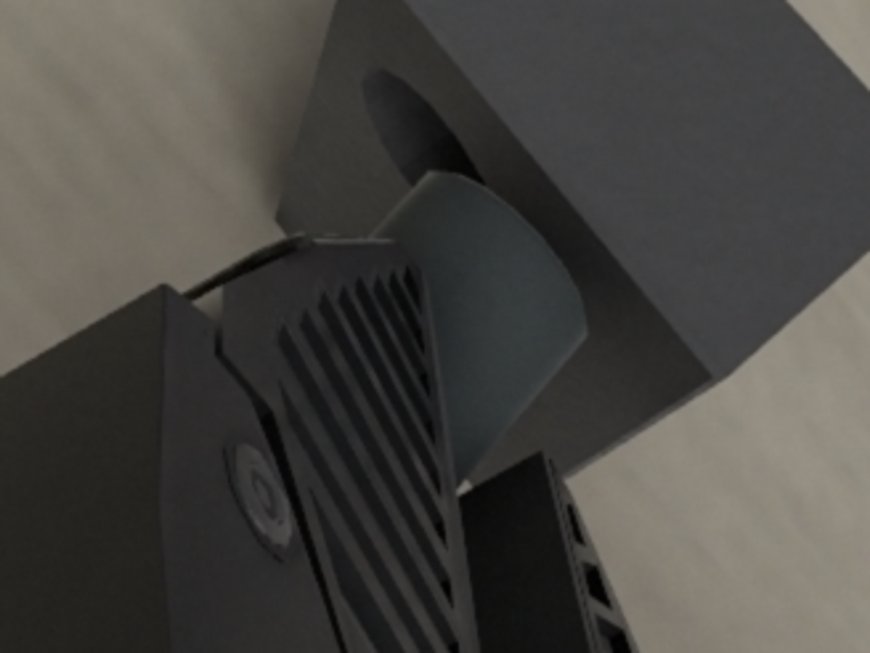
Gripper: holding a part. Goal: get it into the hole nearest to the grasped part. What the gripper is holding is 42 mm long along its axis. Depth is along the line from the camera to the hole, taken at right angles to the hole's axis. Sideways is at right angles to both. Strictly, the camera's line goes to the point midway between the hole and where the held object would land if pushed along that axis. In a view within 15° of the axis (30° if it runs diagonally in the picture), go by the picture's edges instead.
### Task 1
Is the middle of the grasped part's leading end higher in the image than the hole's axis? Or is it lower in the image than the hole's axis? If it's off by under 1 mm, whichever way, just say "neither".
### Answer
Lower

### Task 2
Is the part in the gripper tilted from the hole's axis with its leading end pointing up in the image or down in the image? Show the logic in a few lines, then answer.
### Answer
Leading end at (510, 249)
10 mm back along its center line: (426, 334)
If it were straight, that would be at (417, 322)
The difference has a component of 14.7 px down in the image
At about 13.01 px/mm, that's 14.7 / 13.01 = 1.1 mm
Its back end leans asin(1.1 / 10) = 6° that way, so its leading end points up in the image
Answer: Up

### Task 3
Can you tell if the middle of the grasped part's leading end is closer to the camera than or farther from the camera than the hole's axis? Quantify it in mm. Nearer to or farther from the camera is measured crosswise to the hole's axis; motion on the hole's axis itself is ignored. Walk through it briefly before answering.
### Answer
Leading end at (510, 249), hole at (428, 158)
Gap along the axis ≈ 3.6 mm
Pushed straight in, it lands at (543, 223)
Its miss has a component of 53.3 px closer to the camera
Scale that way ≈ 3.77 px/mm
Offset = 53.3 / 3.77 = 14.1 mm
Answer: Closer, 14.1 mm
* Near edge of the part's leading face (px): (542, 230)
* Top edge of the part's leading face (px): (433, 164)
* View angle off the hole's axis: 72 degrees
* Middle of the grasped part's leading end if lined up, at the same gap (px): (398, 180)
